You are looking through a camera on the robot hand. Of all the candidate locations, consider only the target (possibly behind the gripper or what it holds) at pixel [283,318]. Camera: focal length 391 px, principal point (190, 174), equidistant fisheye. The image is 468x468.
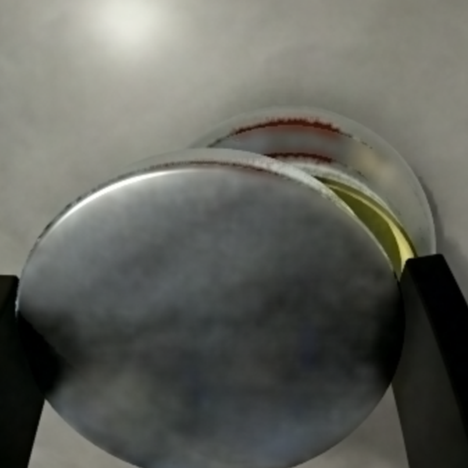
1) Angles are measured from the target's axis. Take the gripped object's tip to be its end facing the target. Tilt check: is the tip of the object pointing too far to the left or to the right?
left
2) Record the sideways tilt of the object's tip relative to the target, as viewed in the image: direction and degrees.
Left, 8°
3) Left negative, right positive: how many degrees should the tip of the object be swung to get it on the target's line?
8°
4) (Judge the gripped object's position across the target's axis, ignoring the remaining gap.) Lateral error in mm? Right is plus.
-13.5 mm
